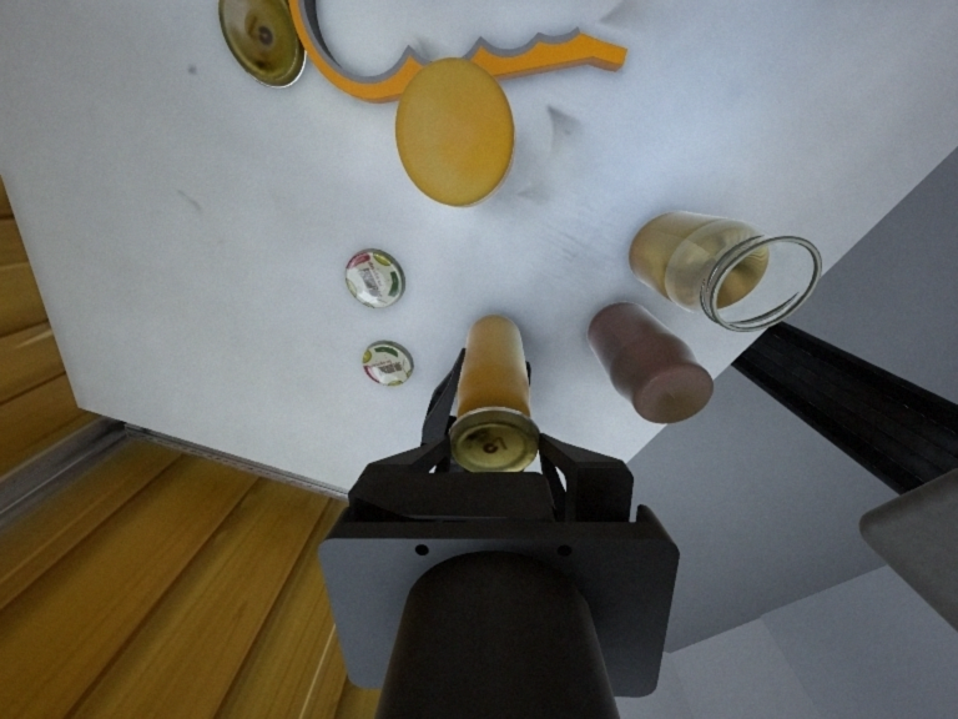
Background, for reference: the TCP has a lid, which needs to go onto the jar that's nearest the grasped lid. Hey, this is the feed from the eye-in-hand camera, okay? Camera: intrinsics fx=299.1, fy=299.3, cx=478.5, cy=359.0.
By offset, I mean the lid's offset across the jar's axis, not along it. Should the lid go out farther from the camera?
Yes
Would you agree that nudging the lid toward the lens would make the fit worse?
Yes
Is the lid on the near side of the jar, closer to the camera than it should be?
Yes
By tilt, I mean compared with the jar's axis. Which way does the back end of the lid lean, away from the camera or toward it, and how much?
Away from the camera, 4 degrees.
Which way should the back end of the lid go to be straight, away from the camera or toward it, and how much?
Toward the camera, 4 degrees.
